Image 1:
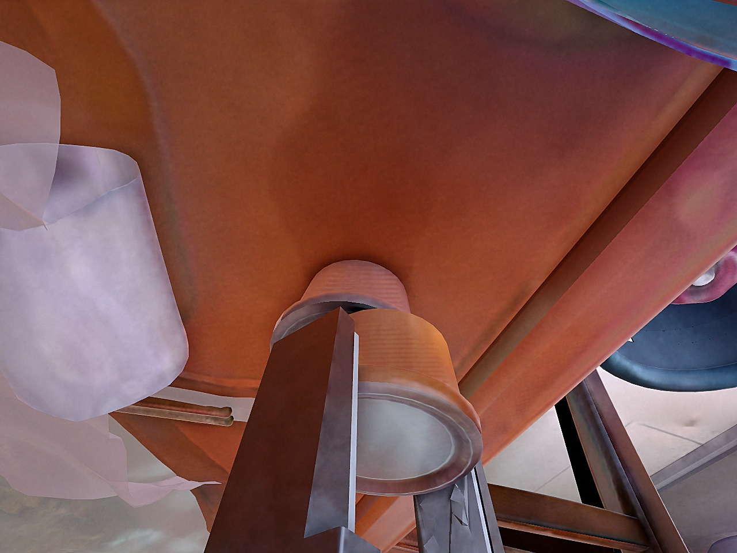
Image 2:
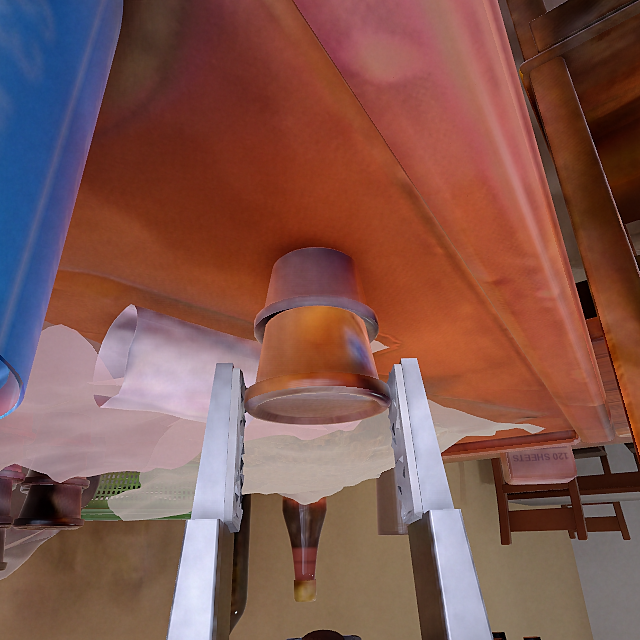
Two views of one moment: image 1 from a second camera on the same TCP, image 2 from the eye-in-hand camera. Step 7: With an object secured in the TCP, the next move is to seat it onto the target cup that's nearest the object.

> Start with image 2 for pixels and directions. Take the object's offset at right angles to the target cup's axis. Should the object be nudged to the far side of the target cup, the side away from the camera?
Yes

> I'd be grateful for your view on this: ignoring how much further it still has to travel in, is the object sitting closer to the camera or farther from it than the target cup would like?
closer

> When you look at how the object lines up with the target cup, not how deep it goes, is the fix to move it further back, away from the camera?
Yes
